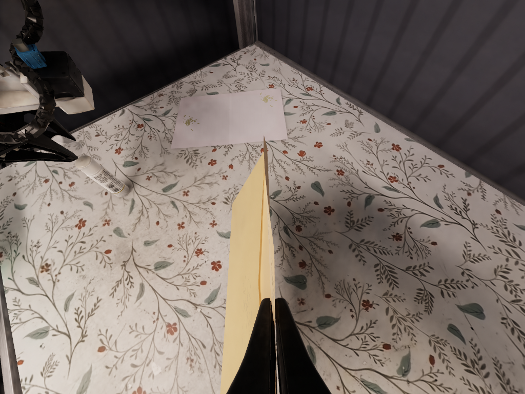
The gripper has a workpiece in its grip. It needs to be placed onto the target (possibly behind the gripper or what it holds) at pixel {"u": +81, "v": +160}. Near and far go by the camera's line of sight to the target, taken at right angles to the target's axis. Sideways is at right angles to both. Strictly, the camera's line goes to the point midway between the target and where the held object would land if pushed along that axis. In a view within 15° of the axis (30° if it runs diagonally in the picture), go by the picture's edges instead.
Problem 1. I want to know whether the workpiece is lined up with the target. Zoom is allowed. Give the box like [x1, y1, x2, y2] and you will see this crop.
[20, 120, 120, 220]
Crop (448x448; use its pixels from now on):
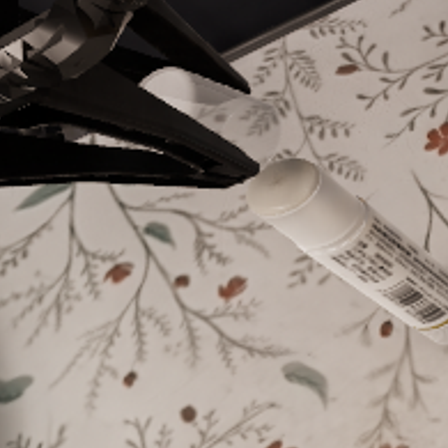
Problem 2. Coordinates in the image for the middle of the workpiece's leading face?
(250, 138)
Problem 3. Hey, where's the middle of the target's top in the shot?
(275, 180)
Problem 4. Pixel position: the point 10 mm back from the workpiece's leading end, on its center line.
(215, 126)
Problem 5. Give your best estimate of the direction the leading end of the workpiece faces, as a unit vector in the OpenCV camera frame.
[0.21, 0.17, 0.96]
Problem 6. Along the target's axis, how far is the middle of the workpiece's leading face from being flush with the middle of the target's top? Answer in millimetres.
11.1 mm
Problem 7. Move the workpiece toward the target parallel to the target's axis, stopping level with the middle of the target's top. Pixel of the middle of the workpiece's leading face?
(278, 161)
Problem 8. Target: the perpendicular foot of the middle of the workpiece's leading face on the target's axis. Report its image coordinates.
(246, 159)
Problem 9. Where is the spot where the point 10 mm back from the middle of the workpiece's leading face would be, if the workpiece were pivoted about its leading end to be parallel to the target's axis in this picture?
(223, 117)
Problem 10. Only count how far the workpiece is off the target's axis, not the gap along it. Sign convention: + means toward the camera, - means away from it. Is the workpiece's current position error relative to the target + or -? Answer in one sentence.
The error is -.
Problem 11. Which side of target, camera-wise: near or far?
Far.
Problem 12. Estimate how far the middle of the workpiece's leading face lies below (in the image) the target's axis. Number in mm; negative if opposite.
-5.4
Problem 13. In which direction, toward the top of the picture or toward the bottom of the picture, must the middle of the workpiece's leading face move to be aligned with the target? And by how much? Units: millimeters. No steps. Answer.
5.4 mm down
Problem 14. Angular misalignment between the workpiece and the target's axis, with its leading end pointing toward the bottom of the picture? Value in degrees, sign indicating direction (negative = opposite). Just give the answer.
-20
